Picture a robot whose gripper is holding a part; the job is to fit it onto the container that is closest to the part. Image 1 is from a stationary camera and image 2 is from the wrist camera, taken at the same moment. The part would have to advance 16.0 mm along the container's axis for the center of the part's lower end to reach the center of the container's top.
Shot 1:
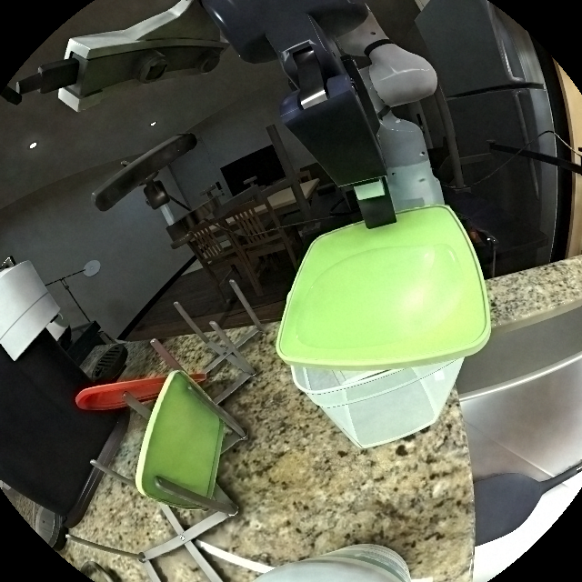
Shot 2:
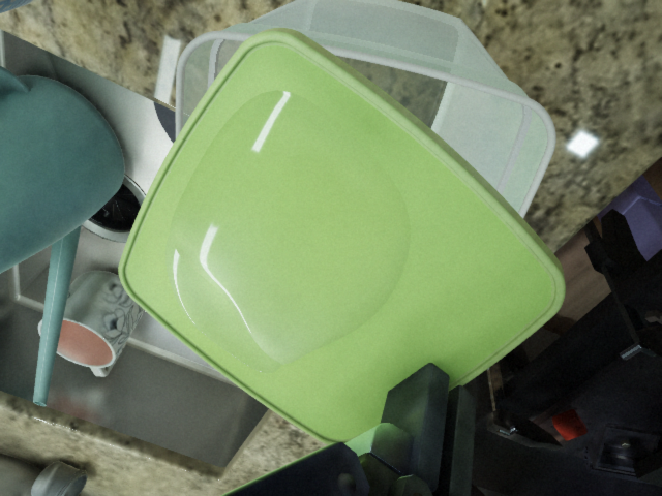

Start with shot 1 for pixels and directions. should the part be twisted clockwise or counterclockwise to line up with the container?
counterclockwise

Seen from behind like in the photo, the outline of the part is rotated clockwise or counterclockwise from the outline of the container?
clockwise

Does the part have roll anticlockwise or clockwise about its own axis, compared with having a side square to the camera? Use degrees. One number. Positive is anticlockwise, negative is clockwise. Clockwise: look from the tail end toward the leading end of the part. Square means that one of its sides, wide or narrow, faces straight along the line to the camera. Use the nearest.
-17

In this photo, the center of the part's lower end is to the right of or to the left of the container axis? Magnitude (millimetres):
right, 8.9 mm

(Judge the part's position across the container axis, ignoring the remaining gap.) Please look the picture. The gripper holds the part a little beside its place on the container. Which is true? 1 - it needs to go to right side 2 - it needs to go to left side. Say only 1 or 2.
2

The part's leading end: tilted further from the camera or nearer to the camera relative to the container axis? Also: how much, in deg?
further, 10 degrees

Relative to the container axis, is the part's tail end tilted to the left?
yes

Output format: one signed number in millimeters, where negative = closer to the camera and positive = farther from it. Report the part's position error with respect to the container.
-1.4

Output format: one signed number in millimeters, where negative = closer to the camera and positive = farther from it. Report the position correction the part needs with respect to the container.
1.4
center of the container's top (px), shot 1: (368, 301)
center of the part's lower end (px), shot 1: (379, 277)
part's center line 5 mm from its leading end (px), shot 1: (376, 271)
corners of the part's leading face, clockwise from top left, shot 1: (312, 241), (452, 205), (502, 358), (269, 370)
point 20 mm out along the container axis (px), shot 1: (361, 273)
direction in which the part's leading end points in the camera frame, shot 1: [0.51, 0.64, 0.57]
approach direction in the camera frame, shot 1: [0.37, 0.79, 0.49]
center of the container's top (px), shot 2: (338, 226)
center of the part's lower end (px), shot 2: (315, 276)
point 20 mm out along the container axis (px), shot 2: (328, 268)
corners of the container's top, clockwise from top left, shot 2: (162, 8), (592, 104), (445, 360), (185, 300)
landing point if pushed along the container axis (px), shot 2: (324, 243)
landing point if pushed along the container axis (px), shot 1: (383, 299)
